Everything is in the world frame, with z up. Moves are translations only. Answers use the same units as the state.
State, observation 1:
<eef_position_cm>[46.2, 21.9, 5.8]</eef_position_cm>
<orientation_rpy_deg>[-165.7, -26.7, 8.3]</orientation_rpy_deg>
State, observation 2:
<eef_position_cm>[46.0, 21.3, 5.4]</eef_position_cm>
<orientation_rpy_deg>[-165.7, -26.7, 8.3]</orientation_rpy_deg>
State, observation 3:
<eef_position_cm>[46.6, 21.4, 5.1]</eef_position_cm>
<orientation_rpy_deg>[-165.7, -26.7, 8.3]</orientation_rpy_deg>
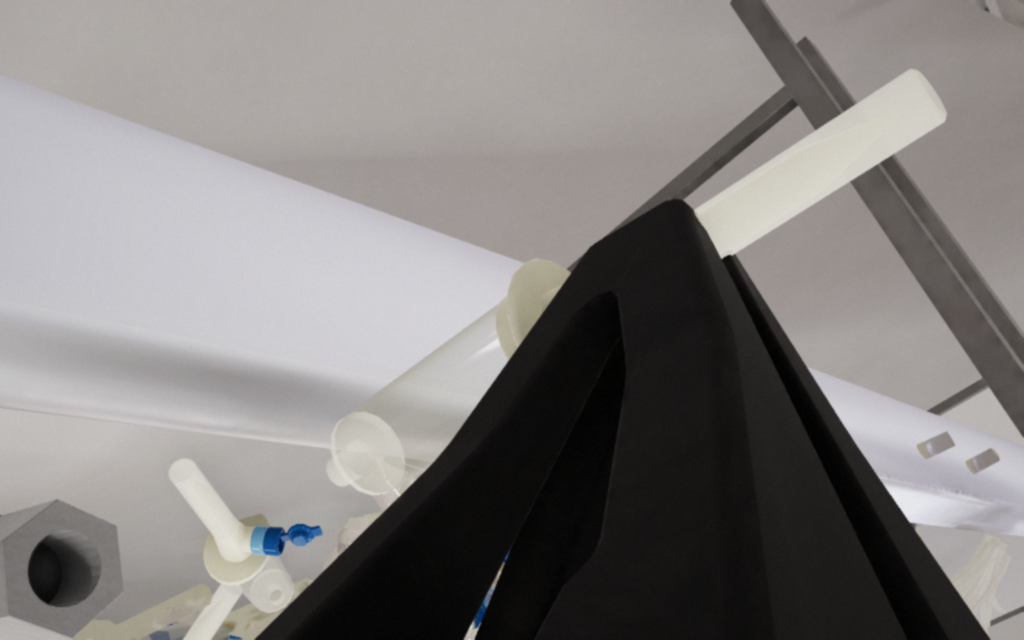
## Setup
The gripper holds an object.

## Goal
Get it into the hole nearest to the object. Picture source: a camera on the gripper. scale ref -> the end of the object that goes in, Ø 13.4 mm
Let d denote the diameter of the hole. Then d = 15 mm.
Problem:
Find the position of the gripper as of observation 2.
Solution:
[46.0, 21.3, 5.4]

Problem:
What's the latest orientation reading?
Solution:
[-165.7, -26.7, 8.3]

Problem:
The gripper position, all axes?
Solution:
[46.6, 21.4, 5.1]

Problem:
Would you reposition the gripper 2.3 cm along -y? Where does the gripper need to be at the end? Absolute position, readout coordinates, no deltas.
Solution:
[46.6, 19.1, 5.1]
